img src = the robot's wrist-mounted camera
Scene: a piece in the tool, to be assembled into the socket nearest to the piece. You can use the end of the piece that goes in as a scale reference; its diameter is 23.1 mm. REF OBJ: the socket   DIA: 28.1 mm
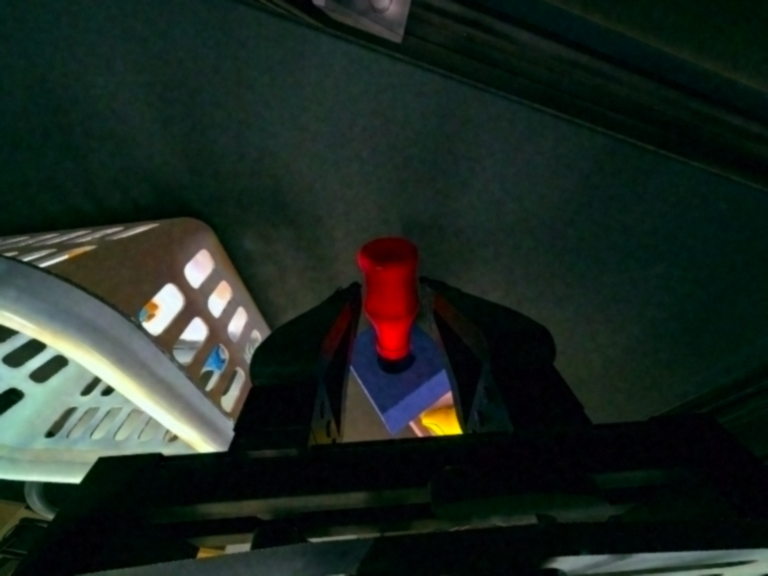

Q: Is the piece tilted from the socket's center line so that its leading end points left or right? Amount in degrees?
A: 11° left

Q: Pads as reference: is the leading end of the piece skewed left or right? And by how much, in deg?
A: 1° right

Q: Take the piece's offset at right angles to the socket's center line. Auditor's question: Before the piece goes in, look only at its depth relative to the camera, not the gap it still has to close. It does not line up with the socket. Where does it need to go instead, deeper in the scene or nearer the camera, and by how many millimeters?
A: Nearer the camera, 1 mm
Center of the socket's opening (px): [396, 356]
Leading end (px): [393, 346]
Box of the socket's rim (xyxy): [377, 340, 415, 374]
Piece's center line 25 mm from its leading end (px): [392, 320]
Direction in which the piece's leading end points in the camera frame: [0.06, 0.80, 0.60]
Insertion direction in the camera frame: [0.26, 0.77, 0.58]
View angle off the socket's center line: 40°
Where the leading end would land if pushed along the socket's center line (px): [396, 354]
